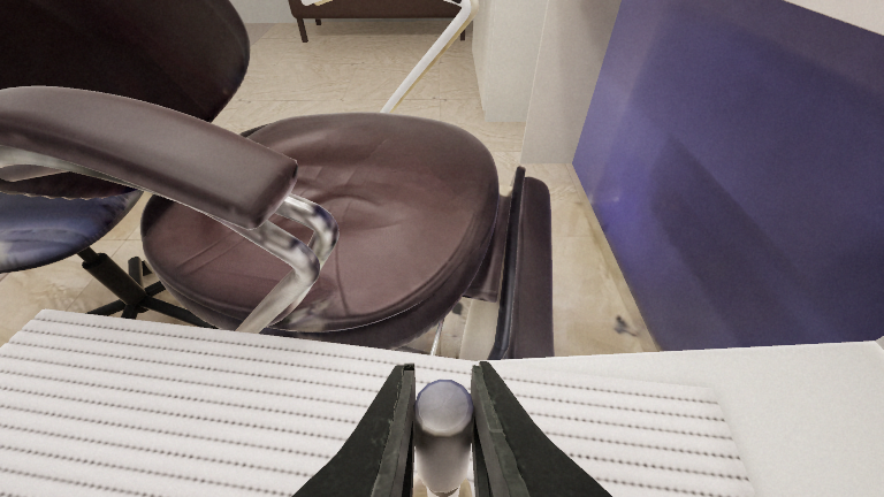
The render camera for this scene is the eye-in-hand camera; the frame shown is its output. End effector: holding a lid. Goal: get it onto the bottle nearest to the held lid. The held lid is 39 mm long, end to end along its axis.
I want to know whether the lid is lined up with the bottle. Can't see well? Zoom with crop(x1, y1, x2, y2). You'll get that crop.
crop(370, 367, 500, 497)
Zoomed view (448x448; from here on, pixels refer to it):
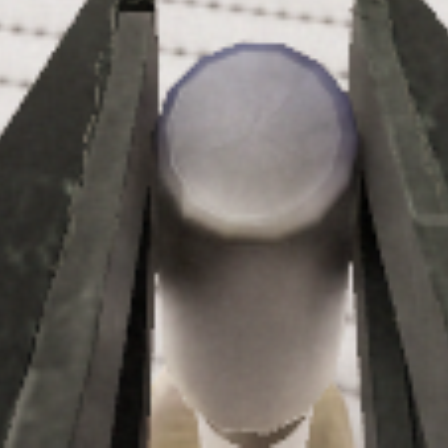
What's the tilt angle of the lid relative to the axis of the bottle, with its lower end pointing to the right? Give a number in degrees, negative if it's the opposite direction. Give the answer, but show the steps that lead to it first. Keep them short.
Lower end at (252, 332)
30 mm back along its center line: (255, 185)
If it were straight, that would be at (250, 220)
The difference has a component of 4.8 px to the right
At about 14.3 px/mm, that's 4.8 / 14.3 = 0.3 mm
Its back end leans asin(0.3 / 30) = 1° that way, so its lower end points to the left
So: -1
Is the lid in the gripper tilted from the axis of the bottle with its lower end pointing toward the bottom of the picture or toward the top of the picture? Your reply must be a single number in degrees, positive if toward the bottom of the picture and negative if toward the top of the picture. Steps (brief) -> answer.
Lower end at (252, 332)
30 mm back along its center line: (255, 185)
If it were straight, that would be at (250, 220)
The difference has a component of 35.2 px toward the top of the picture
At about 15.22 px/mm, that's 35.2 / 15.22 = 2.3 mm
Its back end leans asin(2.3 / 30) = 4° that way, so its lower end points toward the bottom of the picture
So: 4
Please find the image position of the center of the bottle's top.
(254, 373)
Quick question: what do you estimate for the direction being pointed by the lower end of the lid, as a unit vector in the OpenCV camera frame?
[-0.01, 0.75, 0.66]
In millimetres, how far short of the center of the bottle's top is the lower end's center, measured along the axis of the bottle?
Hard to tell from nearly end-on: about 10 to 25 mm. A look from the side would help.
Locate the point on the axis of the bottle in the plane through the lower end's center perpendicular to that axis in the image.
(254, 335)
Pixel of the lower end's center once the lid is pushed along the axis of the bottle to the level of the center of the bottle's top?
(252, 371)
